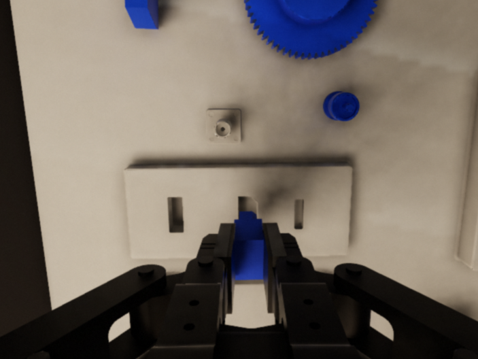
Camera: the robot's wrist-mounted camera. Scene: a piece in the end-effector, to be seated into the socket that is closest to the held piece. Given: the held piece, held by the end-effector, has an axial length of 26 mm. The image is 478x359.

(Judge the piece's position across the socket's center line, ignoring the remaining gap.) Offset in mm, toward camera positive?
-1.9 mm
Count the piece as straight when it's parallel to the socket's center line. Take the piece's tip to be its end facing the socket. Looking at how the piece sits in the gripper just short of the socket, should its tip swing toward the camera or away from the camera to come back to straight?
Its tip should swing 13° away from the camera.
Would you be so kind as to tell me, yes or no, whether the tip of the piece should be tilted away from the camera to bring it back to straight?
Yes
